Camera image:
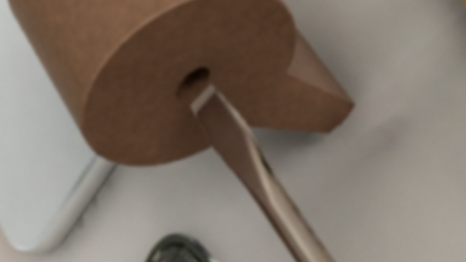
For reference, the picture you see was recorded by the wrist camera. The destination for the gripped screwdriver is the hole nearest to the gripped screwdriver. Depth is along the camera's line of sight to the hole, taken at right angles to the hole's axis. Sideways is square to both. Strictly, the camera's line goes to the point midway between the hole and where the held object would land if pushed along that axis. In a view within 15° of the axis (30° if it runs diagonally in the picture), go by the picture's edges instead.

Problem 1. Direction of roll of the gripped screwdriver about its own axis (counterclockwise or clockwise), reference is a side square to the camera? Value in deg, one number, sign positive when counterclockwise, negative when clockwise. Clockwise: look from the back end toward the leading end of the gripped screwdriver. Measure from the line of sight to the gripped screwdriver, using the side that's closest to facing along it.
21
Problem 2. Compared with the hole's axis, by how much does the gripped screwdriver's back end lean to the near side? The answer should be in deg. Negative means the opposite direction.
-3
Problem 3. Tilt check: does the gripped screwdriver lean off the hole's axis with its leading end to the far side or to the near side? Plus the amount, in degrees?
Near side, 3°
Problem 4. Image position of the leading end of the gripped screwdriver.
(201, 95)
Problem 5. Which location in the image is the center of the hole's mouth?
(192, 83)
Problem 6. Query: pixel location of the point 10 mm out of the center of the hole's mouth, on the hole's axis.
(218, 122)
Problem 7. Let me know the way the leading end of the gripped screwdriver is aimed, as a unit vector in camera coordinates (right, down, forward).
[-0.47, -0.72, 0.50]
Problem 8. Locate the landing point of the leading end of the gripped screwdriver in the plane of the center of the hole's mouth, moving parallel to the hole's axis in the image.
(192, 81)
